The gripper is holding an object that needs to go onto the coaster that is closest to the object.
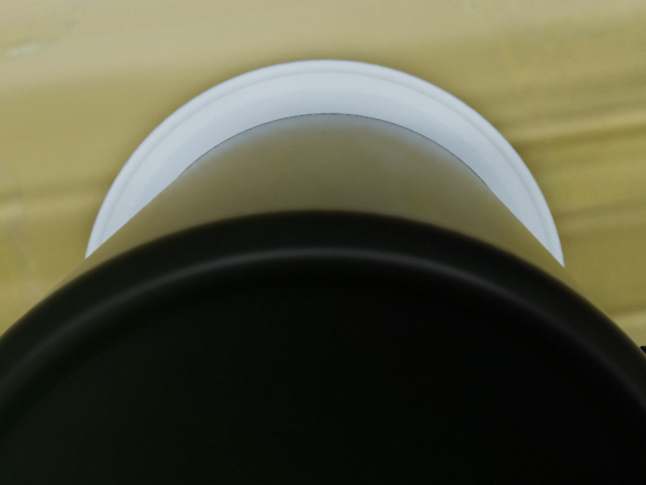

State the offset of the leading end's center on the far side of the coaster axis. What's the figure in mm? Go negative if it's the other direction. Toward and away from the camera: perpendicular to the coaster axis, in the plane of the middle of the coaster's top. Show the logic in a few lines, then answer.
Leading end at (329, 318), coaster at (326, 304)
Gap along the axis ≈ 3.5 mm
Pushed straight on, it lands at (329, 313)
Its miss has a component of 9.3 px away from the camera
Scale that way ≈ 4.94 px/mm
Offset = 9.3 / 4.94 = 1.9 mm
Answer: 1.9

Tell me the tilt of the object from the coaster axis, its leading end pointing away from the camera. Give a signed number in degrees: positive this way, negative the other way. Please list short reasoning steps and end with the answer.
If it were straight, the object would be seen about 16° from end-on
It's seen about 19° from end-on
Its back end leans 19 - 16 = 3° away from the camera, so its leading end points toward the camera
Answer: -3

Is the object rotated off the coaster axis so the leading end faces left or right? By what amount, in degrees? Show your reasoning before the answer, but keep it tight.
Leading end at (329, 318)
50 mm back along its center line: (324, 436)
If it were straight, that would be at (325, 418)
The difference has a component of 0.2 px left
At about 7.17 px/mm, that's 0.2 / 7.17 = 0.0 mm
Its back end leans asin(0.0 / 50) = 0° that way
Answer: 0 deg

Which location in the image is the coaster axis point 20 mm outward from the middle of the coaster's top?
(324, 333)
